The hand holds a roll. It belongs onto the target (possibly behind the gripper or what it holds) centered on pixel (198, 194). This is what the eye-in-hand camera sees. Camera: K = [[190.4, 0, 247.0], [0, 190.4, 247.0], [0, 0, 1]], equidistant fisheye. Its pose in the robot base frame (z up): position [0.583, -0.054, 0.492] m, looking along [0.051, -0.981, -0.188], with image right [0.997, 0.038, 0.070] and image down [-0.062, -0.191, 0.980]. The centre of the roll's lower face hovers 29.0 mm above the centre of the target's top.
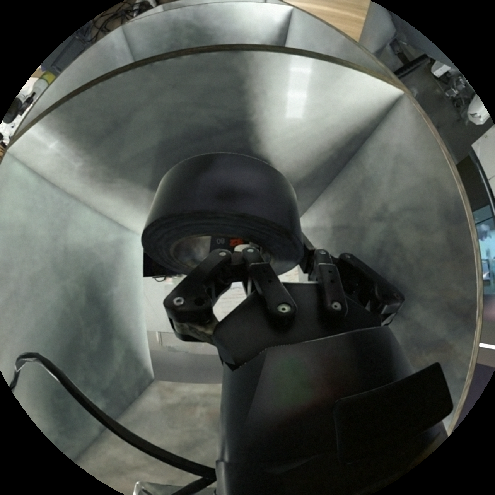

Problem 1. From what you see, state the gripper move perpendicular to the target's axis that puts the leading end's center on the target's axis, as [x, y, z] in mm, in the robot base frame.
[-30.6, -20.5, 0.0]
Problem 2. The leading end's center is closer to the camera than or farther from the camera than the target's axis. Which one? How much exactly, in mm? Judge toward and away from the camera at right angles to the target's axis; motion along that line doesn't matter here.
Hard to tell from this view: probably between 31.0 mm closer and 21.0 mm closer. I'd look again from closer, or from another side.
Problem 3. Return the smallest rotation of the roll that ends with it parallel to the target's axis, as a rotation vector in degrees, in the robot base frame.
[15, 6, 0]
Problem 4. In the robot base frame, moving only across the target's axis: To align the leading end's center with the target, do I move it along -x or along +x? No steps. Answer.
-x
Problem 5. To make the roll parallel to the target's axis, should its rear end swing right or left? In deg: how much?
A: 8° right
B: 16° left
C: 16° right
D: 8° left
A
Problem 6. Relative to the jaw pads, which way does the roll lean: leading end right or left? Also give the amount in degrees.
right, 1°
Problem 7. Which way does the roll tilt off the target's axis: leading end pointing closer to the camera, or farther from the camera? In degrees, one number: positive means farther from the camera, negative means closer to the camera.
14
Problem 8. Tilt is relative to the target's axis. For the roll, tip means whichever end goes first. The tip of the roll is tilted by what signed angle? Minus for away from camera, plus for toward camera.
-14°
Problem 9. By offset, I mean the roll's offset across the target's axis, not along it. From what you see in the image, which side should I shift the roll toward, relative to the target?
The left
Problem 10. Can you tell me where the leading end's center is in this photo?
(226, 209)
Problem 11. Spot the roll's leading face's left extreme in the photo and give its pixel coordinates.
(159, 204)
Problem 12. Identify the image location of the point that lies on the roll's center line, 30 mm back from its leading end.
(223, 238)
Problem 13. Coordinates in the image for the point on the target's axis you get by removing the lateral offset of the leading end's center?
(197, 219)
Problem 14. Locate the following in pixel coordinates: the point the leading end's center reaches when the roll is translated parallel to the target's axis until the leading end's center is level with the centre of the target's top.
(225, 182)
